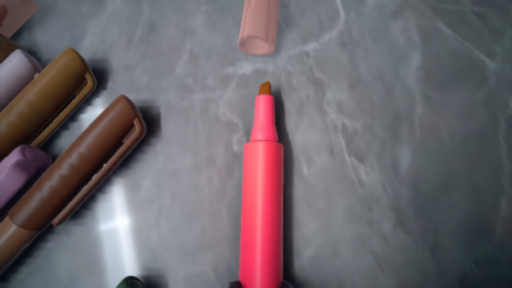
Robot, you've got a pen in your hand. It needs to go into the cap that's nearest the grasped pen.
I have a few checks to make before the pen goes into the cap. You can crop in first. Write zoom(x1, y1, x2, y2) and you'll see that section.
zoom(200, 20, 340, 160)
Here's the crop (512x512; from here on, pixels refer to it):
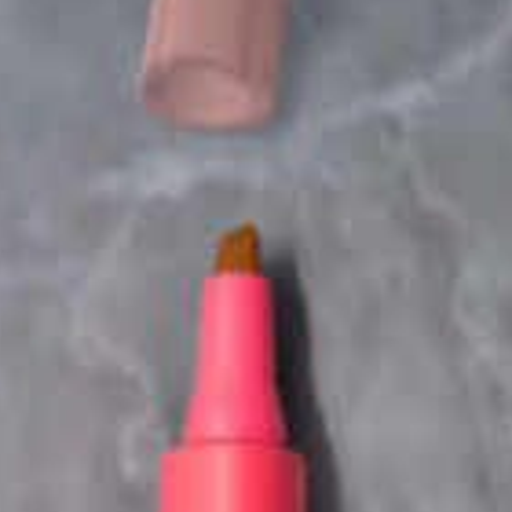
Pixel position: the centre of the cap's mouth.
[201, 96]
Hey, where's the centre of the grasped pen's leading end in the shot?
[242, 222]
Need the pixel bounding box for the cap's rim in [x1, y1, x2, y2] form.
[155, 68, 247, 122]
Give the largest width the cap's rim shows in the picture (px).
93
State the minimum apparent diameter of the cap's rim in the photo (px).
52
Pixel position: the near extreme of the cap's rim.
[203, 68]
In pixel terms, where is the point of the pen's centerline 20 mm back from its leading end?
[239, 397]
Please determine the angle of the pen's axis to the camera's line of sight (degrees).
65.3
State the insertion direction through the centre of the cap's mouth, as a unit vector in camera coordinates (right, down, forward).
[0.12, -0.97, 0.20]
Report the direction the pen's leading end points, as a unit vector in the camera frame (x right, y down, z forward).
[0.03, -0.98, 0.19]
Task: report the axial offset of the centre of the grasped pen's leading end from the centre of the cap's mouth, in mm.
15
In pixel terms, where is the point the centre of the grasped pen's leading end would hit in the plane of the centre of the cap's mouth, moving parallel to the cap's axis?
[257, 102]
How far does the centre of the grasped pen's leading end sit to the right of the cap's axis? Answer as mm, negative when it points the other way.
+6
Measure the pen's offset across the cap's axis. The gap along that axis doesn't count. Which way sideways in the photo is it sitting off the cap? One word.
right
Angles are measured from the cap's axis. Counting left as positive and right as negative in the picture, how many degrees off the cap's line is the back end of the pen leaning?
-5.5°
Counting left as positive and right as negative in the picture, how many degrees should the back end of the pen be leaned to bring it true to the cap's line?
5.5°
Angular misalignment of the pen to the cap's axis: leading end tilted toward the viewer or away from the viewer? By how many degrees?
0.1° toward
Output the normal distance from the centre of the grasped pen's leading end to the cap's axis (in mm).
6
